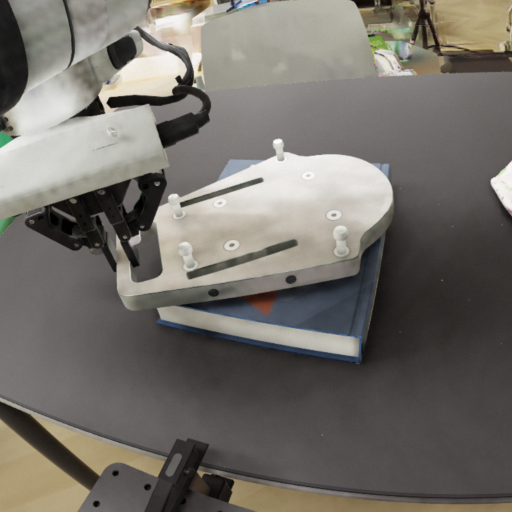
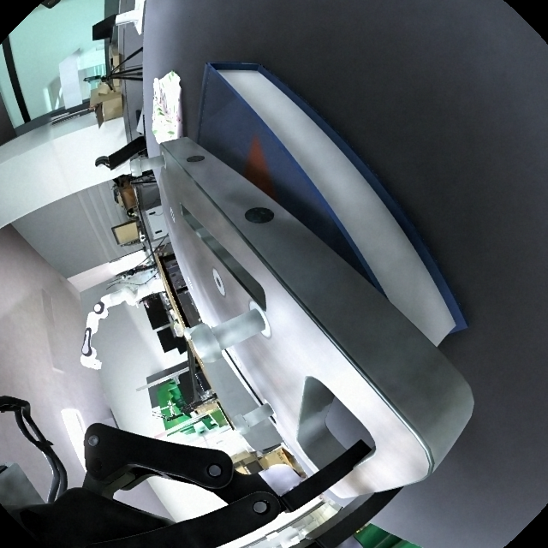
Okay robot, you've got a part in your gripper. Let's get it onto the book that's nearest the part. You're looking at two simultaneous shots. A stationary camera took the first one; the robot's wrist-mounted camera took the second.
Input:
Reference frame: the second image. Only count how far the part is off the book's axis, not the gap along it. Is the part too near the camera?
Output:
Yes
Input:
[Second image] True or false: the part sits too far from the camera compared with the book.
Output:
False
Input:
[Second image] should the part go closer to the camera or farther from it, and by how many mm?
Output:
farther from the camera, 22 mm
